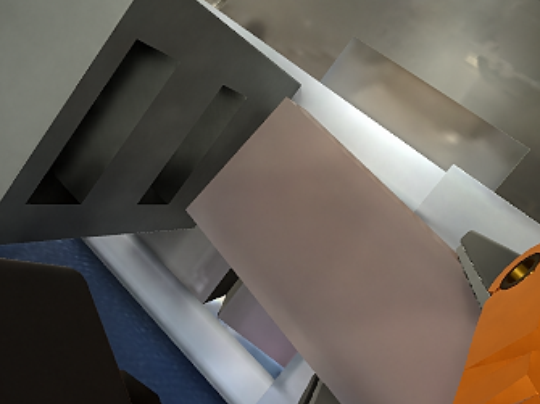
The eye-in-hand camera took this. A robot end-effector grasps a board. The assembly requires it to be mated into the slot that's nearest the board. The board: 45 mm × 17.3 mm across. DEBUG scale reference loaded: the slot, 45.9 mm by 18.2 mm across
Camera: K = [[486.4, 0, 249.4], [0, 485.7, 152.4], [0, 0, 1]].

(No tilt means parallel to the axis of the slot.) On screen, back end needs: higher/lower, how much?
Higher, 6°
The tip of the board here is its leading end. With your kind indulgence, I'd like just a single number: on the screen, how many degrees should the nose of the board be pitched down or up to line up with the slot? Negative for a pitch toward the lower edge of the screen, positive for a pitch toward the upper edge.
-6°
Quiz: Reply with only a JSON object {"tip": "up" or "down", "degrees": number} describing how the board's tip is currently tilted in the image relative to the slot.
{"tip": "up", "degrees": 6}
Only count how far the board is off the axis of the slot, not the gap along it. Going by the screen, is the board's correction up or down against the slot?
The correction is down on the screen.
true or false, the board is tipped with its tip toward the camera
false
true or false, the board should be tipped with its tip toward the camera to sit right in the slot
true
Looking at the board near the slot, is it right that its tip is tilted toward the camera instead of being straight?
No
